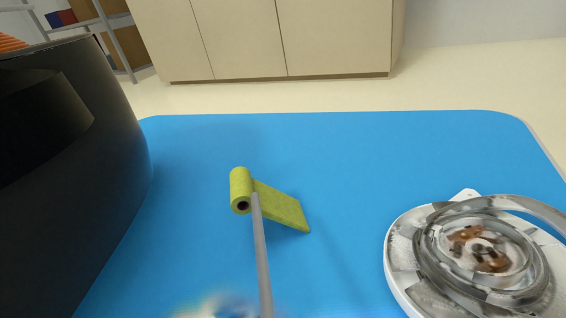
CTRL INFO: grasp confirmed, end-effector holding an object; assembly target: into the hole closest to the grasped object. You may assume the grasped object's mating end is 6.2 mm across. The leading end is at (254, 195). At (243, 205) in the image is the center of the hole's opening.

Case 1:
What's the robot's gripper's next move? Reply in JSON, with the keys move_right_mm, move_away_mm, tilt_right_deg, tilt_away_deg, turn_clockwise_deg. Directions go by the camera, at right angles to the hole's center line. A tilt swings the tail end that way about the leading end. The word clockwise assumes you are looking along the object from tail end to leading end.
{"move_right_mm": -9.0, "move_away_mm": 8.9, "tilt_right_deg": 1, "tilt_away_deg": 6, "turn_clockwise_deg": 0}
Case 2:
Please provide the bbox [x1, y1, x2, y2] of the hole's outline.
[237, 201, 248, 209]
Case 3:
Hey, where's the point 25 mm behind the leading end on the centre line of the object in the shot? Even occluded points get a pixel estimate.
(257, 217)
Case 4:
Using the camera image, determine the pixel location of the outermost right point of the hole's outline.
(248, 204)
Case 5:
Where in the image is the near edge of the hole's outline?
(242, 201)
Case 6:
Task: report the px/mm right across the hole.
1.4
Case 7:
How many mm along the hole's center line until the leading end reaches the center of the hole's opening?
1 mm
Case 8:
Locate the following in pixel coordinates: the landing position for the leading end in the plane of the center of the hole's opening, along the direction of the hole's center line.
(254, 194)
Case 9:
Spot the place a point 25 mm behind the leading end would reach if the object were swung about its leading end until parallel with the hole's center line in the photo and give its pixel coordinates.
(258, 219)
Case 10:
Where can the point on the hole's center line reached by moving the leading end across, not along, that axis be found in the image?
(243, 206)
